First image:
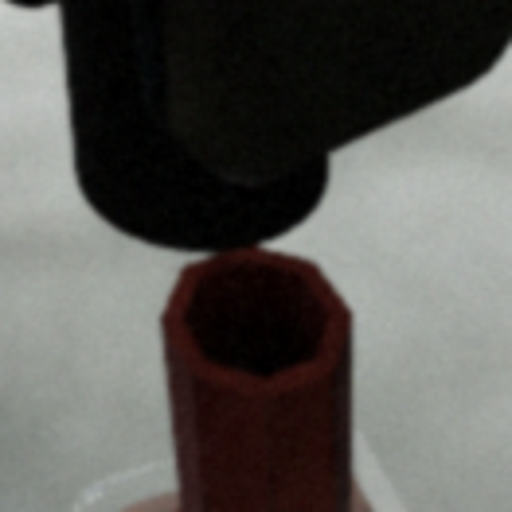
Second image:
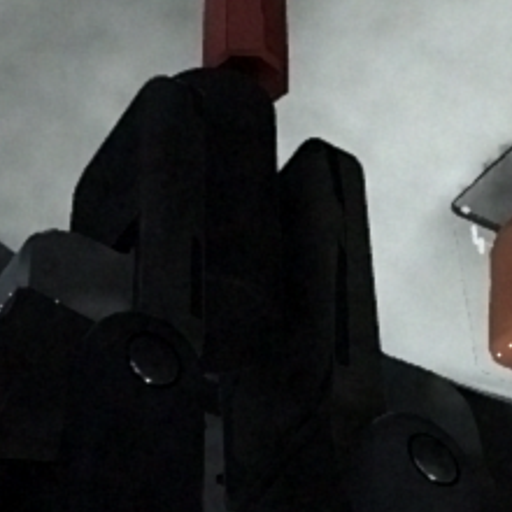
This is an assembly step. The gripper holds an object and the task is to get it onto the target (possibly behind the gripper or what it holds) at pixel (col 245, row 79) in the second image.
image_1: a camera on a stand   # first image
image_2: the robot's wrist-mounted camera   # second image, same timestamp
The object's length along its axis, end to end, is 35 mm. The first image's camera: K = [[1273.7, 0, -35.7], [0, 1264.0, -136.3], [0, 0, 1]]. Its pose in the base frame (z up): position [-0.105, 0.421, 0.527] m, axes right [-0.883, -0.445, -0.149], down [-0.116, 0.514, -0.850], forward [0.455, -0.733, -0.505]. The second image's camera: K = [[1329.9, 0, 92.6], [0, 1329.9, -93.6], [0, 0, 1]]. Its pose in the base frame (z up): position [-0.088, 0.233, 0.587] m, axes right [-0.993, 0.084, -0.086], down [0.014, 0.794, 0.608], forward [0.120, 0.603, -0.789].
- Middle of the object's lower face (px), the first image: (199, 165)
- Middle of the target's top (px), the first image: (255, 316)
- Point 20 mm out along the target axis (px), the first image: (244, 94)
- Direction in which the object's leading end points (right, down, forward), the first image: [0.11, 0.88, 0.45]
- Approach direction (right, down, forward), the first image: [0.15, 0.85, 0.51]
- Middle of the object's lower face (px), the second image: (211, 114)
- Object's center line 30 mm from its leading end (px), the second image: (207, 294)
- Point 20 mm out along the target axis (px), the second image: (246, 192)
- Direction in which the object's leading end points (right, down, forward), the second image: [0.09, -0.55, 0.83]
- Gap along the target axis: 9.7 mm
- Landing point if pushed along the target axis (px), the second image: (212, 62)
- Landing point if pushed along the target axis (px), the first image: (207, 263)
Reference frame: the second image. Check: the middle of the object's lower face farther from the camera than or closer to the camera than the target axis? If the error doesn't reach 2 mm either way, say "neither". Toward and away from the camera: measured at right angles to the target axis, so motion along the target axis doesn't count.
Closer
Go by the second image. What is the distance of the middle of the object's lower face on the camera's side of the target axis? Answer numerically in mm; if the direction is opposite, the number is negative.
3.2
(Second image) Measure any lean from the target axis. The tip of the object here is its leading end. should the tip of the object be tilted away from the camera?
no
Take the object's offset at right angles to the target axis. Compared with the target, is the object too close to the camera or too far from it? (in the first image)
Too far
